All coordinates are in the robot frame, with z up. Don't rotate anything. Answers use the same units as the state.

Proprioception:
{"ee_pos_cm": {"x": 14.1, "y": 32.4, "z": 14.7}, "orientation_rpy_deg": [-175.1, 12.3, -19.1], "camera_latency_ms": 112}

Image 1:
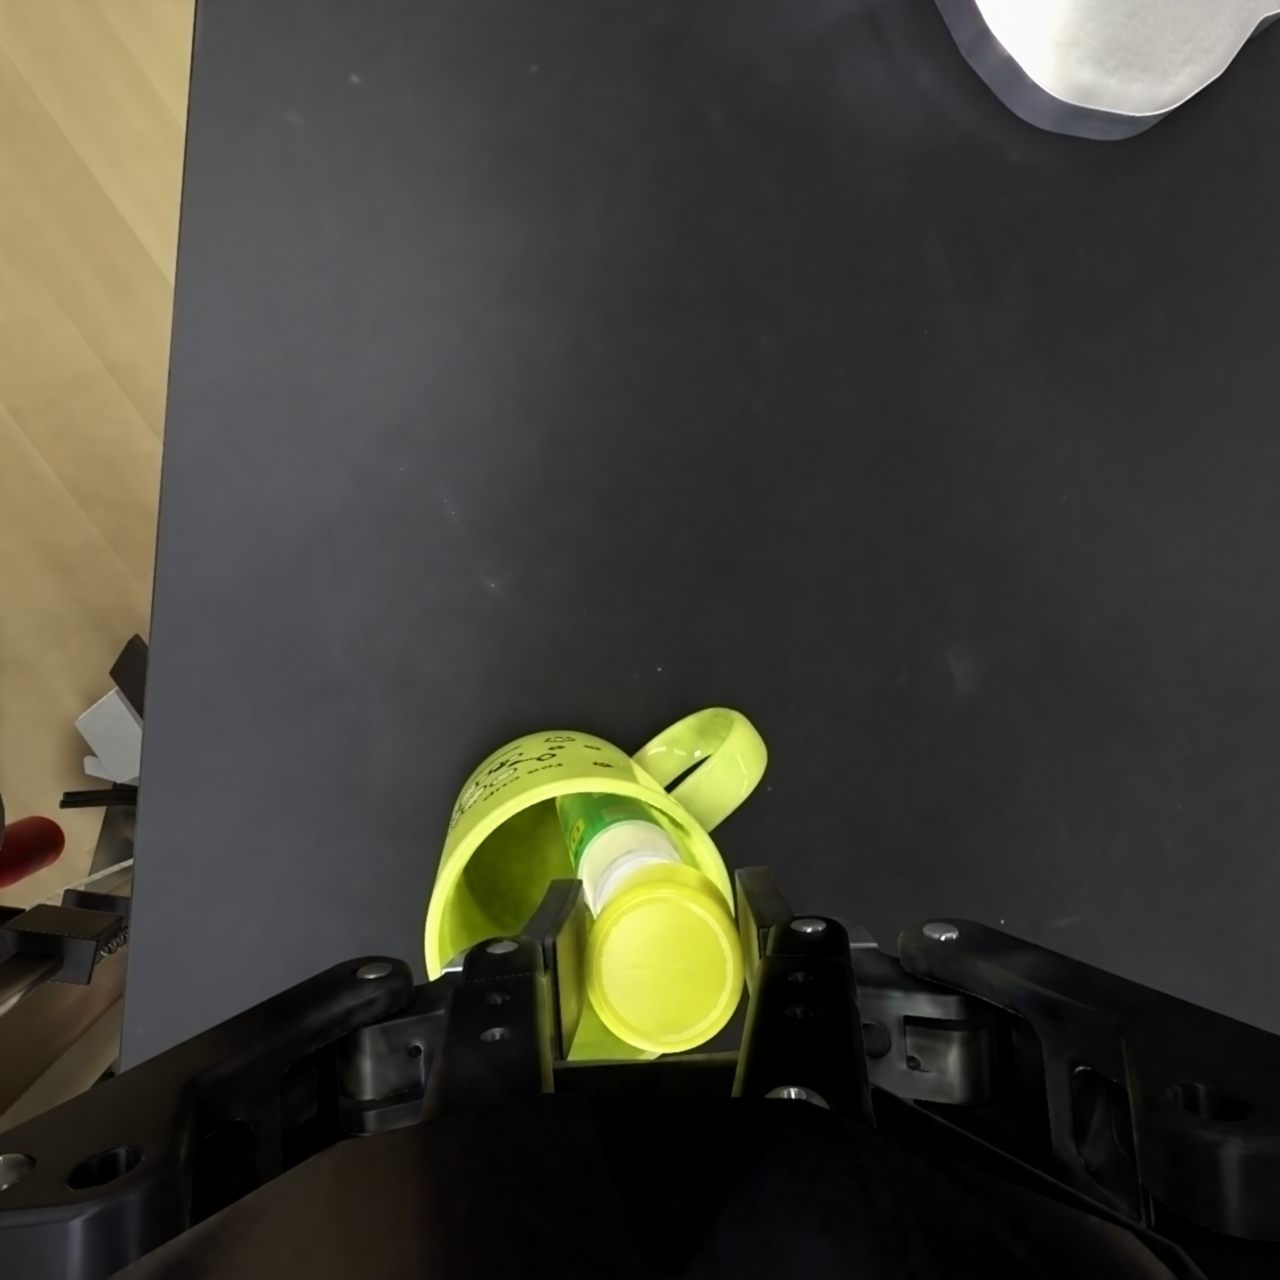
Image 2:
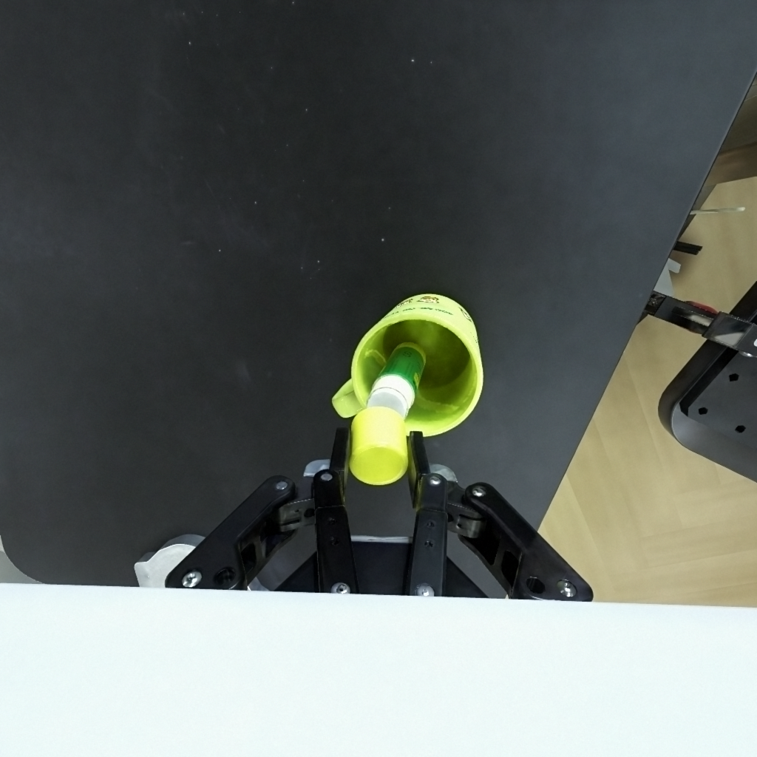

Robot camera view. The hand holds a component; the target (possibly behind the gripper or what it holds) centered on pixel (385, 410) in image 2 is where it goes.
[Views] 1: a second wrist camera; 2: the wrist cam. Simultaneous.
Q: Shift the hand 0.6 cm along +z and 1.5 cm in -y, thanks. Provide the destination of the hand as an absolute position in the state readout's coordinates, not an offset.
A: {"x": 14.1, "y": 30.9, "z": 15.3}
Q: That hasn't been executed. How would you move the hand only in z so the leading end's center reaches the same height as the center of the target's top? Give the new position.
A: {"x": 14.1, "y": 32.4, "z": 12.7}
